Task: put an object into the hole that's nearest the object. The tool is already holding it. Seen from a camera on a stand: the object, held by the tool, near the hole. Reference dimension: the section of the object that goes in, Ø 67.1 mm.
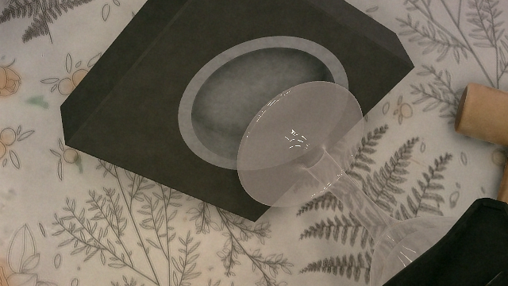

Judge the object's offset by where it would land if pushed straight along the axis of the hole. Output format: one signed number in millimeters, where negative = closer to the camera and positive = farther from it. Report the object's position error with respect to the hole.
20.9

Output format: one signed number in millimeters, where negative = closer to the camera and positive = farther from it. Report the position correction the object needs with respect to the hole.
-20.9

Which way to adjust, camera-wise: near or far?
Near.

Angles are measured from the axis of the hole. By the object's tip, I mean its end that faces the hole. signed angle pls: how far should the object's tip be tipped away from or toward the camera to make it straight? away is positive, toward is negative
-5°

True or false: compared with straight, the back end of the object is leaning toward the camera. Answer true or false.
true

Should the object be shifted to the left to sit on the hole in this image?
Yes

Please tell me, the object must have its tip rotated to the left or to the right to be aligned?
To the right.
